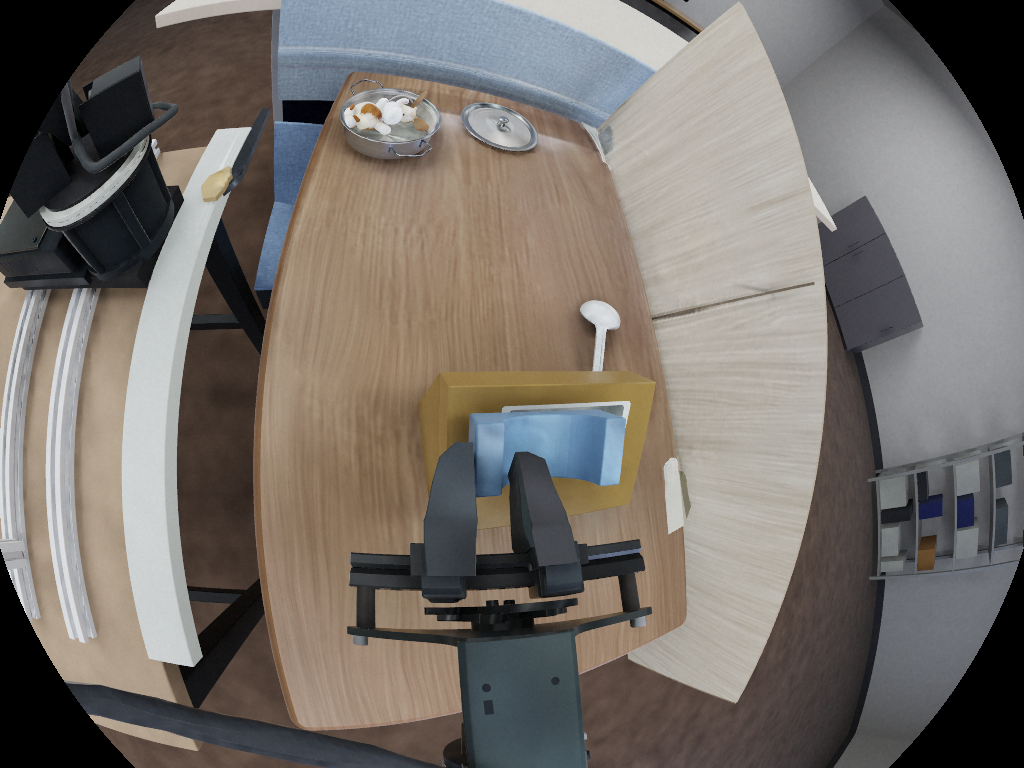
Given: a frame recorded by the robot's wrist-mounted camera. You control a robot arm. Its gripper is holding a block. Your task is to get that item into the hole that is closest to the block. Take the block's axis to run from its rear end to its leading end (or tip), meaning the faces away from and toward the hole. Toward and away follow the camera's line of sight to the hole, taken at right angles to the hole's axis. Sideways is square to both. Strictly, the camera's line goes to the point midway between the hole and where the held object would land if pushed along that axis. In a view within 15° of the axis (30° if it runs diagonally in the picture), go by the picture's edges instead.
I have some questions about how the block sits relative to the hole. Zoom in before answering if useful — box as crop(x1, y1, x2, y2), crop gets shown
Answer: crop(220, 220, 630, 630)
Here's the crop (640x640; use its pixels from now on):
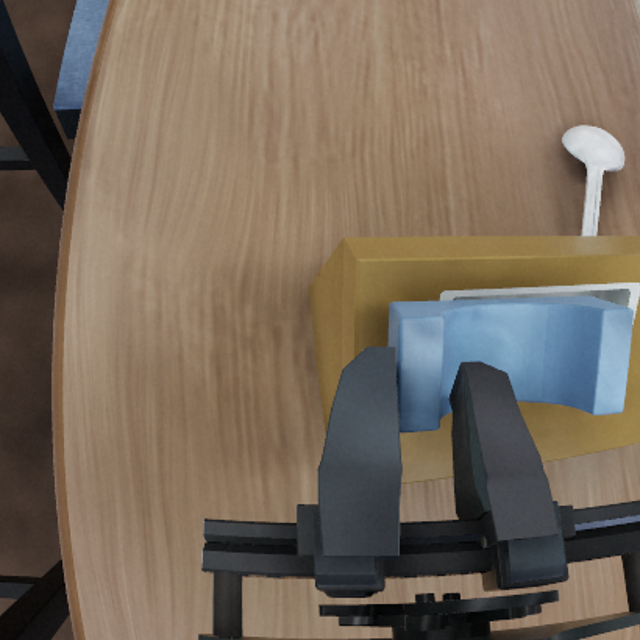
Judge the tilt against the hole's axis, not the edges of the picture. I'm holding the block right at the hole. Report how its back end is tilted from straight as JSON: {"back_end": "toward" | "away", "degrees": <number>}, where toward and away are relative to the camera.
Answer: {"back_end": "toward", "degrees": 13}
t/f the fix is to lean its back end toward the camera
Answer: false
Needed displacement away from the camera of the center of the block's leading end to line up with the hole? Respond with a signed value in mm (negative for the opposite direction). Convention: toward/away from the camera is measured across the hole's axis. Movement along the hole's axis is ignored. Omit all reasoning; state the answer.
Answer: 21.3
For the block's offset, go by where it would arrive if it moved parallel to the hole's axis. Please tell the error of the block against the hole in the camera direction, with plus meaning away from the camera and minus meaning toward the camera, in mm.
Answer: -21.3 mm
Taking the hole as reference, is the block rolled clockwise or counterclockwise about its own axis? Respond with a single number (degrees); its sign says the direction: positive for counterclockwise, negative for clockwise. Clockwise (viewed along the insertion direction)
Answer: 1
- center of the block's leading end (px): [491, 346]
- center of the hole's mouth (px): [541, 341]
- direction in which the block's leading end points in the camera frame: [-0.21, -0.09, 0.97]
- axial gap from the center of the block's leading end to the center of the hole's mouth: 12.5 mm
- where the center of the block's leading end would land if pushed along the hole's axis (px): [476, 330]
